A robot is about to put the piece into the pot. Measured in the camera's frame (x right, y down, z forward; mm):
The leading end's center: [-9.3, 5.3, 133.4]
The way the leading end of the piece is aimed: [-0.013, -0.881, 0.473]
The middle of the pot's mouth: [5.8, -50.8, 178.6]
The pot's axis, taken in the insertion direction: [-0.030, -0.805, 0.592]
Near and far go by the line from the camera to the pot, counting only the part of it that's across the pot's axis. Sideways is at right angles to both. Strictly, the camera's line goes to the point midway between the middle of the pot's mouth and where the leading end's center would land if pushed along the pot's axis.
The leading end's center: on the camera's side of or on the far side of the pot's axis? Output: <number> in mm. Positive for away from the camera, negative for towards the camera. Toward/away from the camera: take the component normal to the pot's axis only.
-3.4
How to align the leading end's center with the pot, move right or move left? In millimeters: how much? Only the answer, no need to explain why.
Right, 17.3 mm
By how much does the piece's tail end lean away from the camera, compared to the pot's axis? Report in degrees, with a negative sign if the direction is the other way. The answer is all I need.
8
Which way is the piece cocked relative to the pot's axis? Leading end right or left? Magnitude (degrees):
Right, 1°
